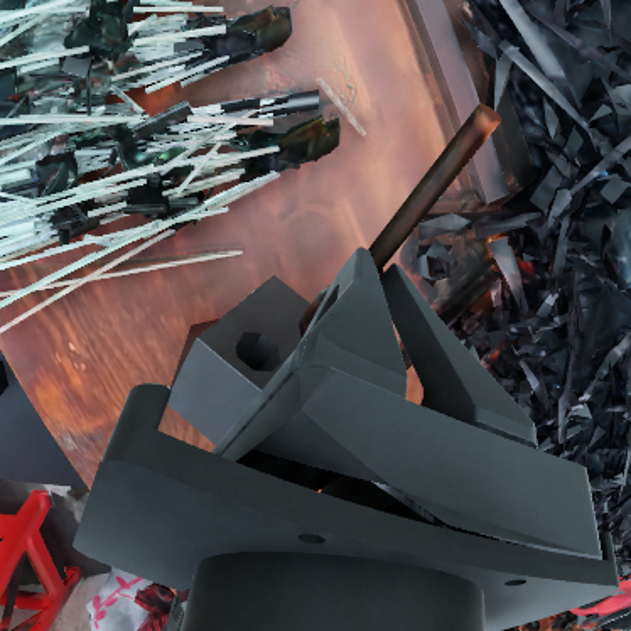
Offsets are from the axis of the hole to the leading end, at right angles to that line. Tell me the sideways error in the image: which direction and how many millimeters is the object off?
Right, 14.5 mm
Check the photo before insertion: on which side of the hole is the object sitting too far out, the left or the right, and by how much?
The right, 14.5 mm
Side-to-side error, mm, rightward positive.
14.5 mm
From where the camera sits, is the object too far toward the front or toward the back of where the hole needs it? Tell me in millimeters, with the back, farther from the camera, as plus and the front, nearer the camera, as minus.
-3.0 mm
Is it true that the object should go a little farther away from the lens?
Yes
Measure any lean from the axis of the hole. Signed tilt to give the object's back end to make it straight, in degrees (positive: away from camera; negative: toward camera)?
+6°
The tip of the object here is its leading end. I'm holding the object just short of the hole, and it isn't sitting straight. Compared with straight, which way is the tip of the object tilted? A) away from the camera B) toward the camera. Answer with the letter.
A
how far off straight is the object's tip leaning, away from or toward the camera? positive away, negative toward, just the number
+6°
